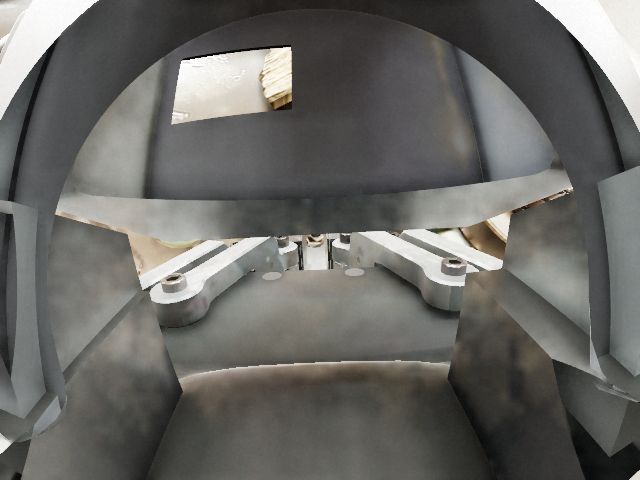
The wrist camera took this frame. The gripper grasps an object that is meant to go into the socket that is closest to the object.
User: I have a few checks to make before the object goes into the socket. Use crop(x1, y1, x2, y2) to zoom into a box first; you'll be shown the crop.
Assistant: crop(260, 190, 360, 290)
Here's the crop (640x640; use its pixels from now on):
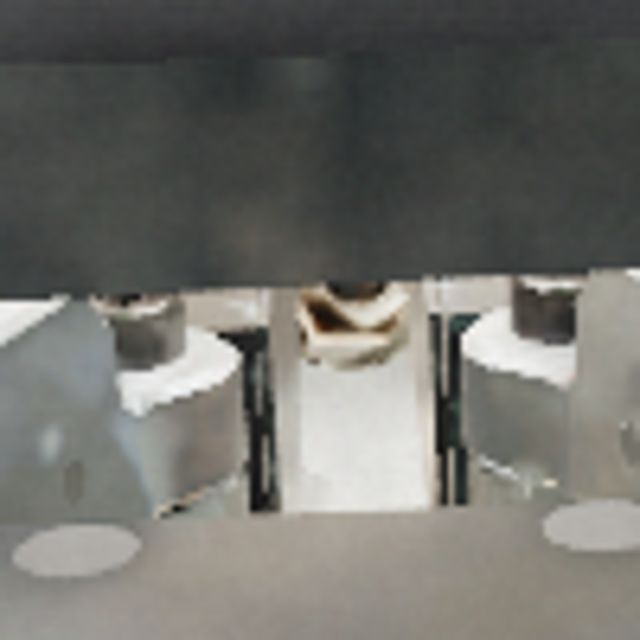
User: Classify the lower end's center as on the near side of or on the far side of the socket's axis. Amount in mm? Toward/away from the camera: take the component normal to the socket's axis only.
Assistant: Far side, 0.5 mm
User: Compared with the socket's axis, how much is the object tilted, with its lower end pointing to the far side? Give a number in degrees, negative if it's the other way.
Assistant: 16.3
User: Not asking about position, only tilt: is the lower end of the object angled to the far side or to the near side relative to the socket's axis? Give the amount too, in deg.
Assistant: Far side, 16.3 deg
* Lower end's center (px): (347, 287)
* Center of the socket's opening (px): (370, 397)
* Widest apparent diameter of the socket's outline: 201 px
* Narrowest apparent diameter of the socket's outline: 184 px
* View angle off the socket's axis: 22.8 deg
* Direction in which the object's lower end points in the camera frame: [-0.09, 0.13, 0.99]
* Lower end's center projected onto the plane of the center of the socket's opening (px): (324, 379)
